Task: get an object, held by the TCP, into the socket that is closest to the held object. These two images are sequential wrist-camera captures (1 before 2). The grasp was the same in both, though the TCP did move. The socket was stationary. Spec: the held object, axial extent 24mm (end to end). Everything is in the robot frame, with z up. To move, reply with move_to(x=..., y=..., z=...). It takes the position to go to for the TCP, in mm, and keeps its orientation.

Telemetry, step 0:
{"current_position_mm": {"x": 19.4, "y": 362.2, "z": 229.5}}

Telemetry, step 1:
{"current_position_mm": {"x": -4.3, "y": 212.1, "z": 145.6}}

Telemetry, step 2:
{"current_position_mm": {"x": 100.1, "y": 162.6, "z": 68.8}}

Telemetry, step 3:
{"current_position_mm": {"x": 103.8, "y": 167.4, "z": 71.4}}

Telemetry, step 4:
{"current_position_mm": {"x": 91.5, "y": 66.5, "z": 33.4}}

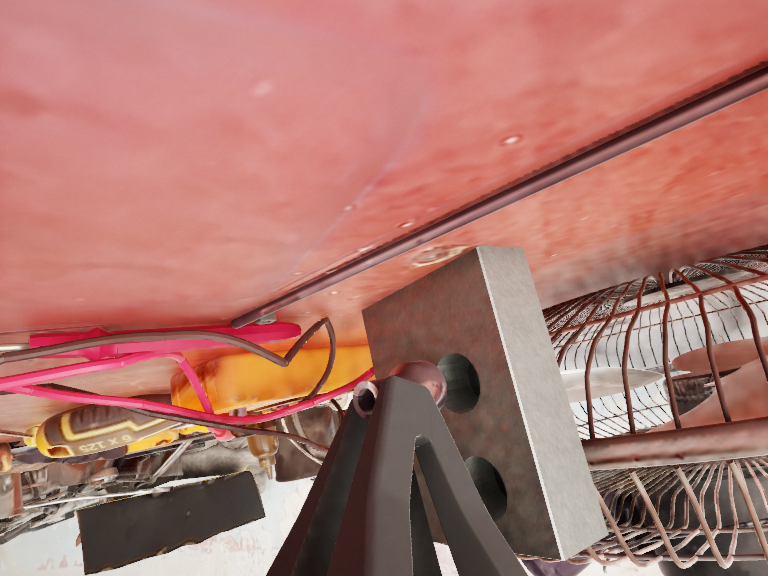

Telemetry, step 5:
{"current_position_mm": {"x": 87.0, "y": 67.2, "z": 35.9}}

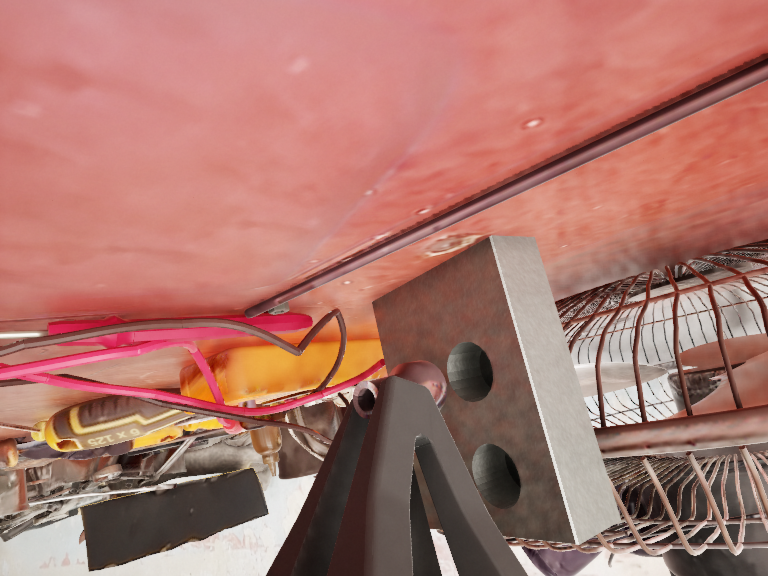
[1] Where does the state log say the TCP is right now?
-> {"x": 87.0, "y": 67.2, "z": 35.9}
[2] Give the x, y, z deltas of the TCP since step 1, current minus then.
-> {"x": 91.3, "y": -144.9, "z": -109.7}
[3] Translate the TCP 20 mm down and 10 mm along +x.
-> move_to(x=97.0, y=67.2, z=15.9)
